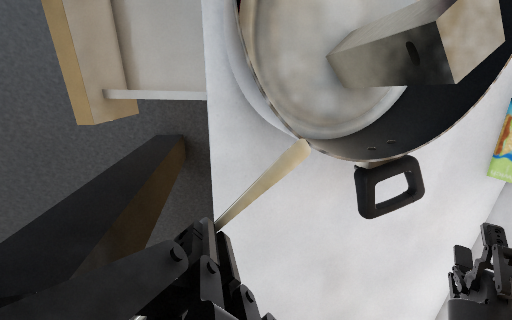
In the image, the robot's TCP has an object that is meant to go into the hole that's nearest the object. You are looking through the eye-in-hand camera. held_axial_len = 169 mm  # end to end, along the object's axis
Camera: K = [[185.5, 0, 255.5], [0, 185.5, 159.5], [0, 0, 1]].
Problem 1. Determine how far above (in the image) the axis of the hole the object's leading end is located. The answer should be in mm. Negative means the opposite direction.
3.5
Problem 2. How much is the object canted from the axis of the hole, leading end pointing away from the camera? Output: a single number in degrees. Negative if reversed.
12
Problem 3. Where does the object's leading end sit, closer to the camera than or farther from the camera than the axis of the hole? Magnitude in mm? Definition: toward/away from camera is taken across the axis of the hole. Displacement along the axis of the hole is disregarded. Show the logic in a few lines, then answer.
Leading end at (307, 144), hole at (413, 53)
Gap along the axis ≈ 87.7 mm
Pushed straight in, it lands at (407, 52)
Its miss has a component of 2.2 px farther from the camera
Scale that way ≈ 1.39 px/mm
Offset = 2.2 / 1.39 = 1.6 mm
So: 1.6 mm farther
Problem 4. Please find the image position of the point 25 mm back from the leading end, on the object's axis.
(281, 168)
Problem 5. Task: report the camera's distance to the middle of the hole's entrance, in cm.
17.1 cm
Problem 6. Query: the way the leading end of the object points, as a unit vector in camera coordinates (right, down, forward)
[0.74, -0.65, 0.13]
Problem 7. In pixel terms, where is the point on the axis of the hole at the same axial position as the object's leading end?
(311, 147)
